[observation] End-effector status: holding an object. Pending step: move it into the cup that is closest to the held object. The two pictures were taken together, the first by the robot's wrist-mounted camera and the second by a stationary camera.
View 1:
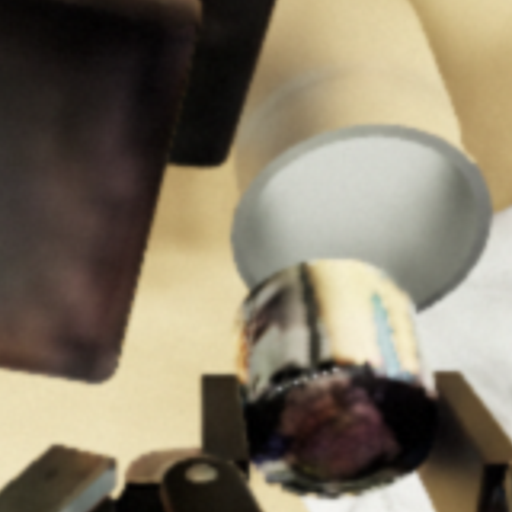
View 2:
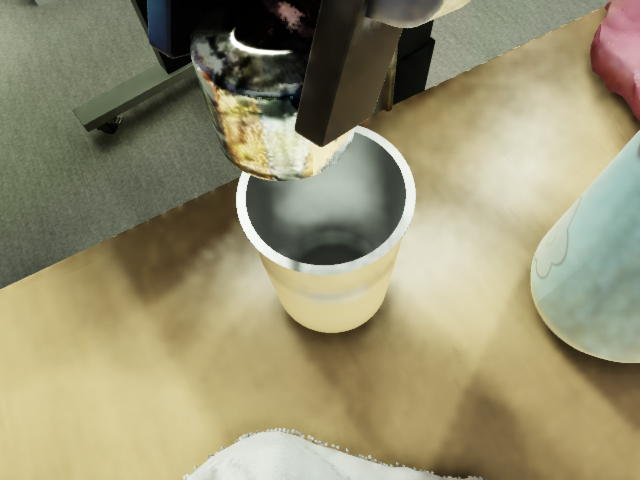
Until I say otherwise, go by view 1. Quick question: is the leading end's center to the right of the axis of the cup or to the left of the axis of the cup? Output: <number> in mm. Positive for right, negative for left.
-10
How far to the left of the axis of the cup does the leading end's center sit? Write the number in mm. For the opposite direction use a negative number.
10
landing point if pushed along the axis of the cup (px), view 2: (296, 181)
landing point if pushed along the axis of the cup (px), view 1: (312, 244)
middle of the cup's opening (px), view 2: (325, 192)
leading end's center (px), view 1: (322, 330)
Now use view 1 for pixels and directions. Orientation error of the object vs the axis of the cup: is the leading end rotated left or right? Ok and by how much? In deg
left, 1°
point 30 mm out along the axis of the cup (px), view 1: (375, 330)
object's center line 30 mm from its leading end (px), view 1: (338, 440)
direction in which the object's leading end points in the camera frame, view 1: [0.01, -0.70, 0.71]
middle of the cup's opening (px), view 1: (359, 236)
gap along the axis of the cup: 28 mm
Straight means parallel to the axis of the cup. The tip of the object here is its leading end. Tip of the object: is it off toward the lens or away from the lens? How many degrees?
Away from the lens, 3°
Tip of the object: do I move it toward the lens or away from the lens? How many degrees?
Toward the lens, 3°
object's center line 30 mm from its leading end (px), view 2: (275, 28)
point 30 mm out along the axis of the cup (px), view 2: (320, 131)
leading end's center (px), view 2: (285, 125)
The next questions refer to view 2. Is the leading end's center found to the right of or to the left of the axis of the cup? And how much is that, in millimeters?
left, 9 mm
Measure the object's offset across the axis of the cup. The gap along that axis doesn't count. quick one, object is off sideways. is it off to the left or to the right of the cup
to the left
